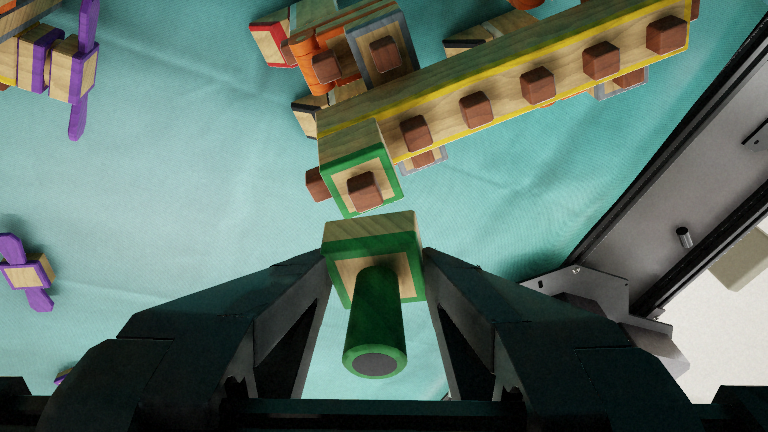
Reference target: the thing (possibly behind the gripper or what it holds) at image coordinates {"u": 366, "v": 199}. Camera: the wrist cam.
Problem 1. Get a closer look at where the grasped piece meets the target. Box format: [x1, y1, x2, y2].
[230, 92, 570, 432]
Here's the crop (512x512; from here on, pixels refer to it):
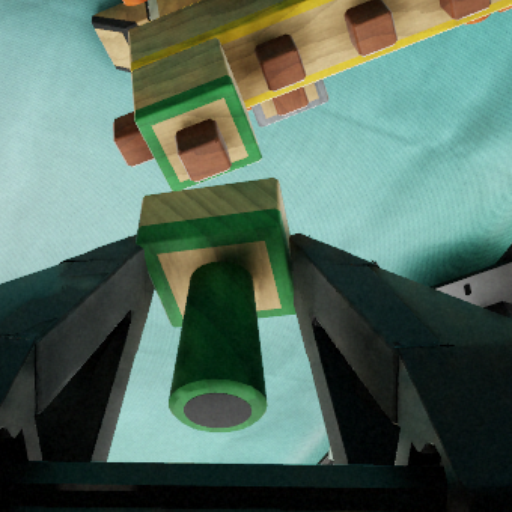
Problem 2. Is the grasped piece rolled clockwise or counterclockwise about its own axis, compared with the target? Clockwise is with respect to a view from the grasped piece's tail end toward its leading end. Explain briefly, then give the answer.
Across its leading end, its midline runs from (159,238) to (288,222)
Matched to the target, that would run from (162,244) to (286,216)
So it's rolled about 8° clockwise
=> clockwise
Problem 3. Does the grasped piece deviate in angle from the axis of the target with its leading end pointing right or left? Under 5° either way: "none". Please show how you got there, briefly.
Leading end at (223,230)
30 mm back along its center line: (219,335)
If it were straight, that would be at (243,325)
The difference has a component of 25.3 px left
At about 4.83 px/mm, that's 25.3 / 4.83 = 5.2 mm
Its tail end leans asin(5.2 / 30) = 10° that way, so its leading end points right
=> right
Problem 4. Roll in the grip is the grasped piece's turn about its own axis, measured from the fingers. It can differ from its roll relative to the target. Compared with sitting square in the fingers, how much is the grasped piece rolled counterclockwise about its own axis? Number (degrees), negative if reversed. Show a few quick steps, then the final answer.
Across its leading end, its midline runs from (159,238) to (288,222)
Square in the fingers, that would run from (157,229) to (288,231)
So it's rolled about 12° counterclockwise
=> 12
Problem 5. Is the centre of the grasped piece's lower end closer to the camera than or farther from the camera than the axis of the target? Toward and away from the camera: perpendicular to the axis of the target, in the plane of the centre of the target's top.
closer
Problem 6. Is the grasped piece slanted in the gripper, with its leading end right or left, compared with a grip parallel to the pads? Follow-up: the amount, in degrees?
0°
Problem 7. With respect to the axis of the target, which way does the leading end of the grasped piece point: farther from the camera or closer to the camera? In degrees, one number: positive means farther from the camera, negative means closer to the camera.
-4
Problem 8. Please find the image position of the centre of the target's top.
(205,162)
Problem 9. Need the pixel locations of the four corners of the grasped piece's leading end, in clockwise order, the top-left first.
(141,192), (278,173), (297,265), (175,279)
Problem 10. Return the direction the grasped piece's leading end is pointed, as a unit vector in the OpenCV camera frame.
[0.01, -0.68, 0.73]
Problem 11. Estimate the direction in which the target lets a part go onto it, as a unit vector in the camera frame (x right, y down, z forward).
[-0.15, -0.60, 0.78]
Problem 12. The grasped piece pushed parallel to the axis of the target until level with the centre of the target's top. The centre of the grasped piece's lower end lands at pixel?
(202,135)
